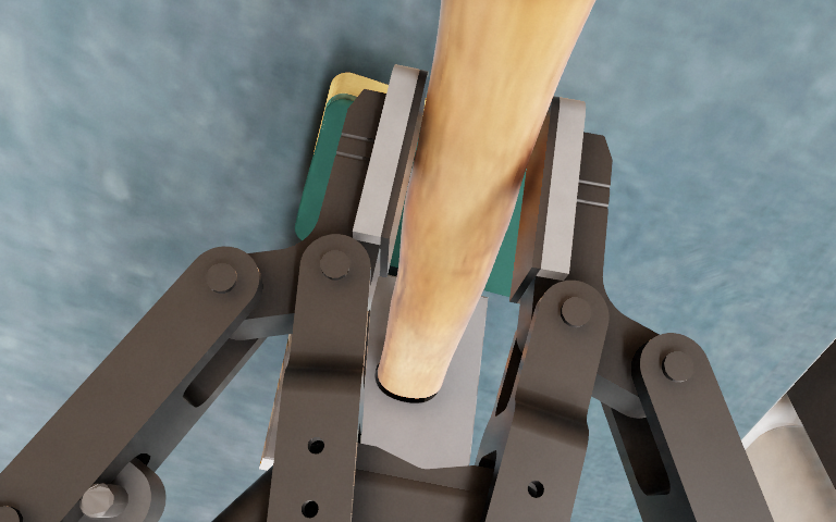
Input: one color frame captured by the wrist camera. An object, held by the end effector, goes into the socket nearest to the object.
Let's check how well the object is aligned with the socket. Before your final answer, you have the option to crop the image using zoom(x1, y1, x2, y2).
zoom(310, 270, 500, 460)
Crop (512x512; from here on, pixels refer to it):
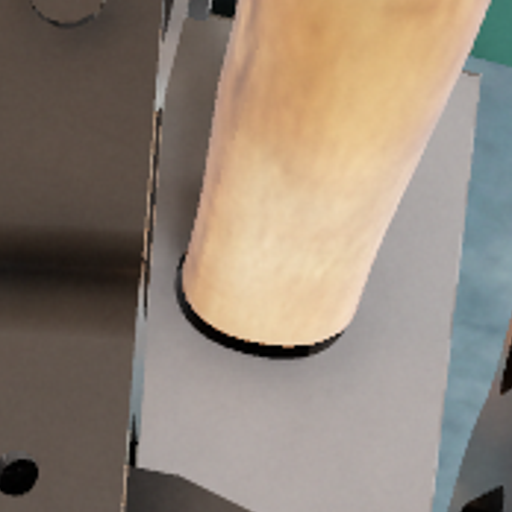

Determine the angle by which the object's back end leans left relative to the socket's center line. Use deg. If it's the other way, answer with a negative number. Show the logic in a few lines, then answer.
Leading end at [270, 285]
50 mm back along its center line: [294, 190]
If it were straight, that would be at [352, 209]
The difference has a component of 56.1 px left
At about 7.05 px/mm, that's 56.1 / 7.05 = 8.0 mm
Its back end leans asin(8.0 / 50) = 9° that way, so its leading end points right
Final answer: +9

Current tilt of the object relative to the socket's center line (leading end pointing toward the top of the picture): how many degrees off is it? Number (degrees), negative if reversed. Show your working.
Leading end at [270, 285]
50 mm back along its center line: [294, 190]
If it were straight, that would be at [352, 209]
The difference has a component of 16.8 px toward the top of the picture
At about 7.03 px/mm, that's 16.8 / 7.03 = 2.4 mm
Its back end leans asin(2.4 / 50) = 3° that way, so its leading end points toward the bottom of the picture
Final answer: -3
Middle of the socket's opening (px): [263, 292]
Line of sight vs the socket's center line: 18°
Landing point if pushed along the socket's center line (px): [263, 292]
